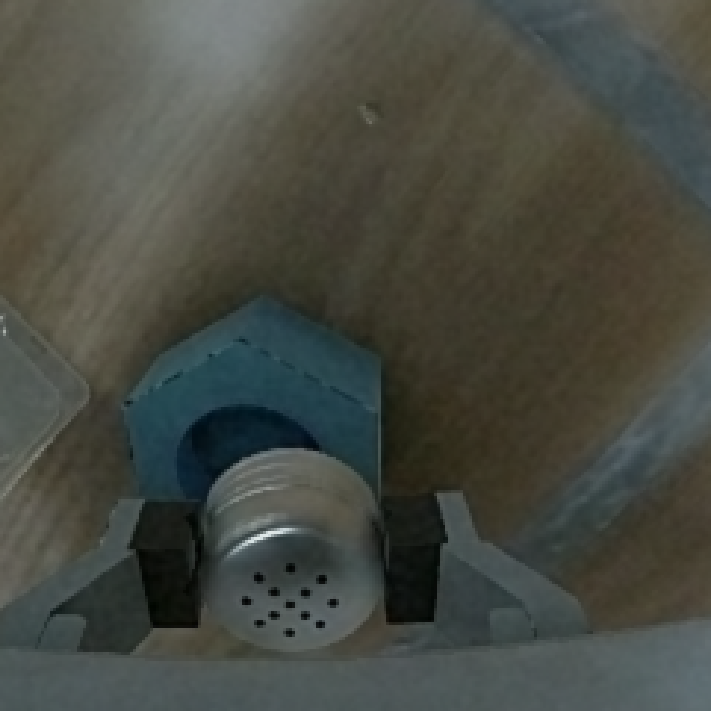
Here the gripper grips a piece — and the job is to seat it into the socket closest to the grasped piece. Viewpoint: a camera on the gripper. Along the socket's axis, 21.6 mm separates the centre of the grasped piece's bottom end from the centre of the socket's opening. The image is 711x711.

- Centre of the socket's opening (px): (251,474)
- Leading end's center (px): (291,524)
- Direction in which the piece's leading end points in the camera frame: [-0.04, -0.36, 0.93]
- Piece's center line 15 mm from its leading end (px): (290,575)
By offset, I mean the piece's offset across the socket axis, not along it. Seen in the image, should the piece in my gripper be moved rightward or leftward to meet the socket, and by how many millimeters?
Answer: Leftward, 10.4 mm
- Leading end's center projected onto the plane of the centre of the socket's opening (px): (304,464)
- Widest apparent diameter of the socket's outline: 156 px
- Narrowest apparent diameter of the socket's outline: 128 px
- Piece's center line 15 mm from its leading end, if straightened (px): (279,575)
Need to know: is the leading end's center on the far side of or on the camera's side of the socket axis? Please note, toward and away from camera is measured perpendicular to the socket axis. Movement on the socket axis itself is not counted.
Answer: Camera's side
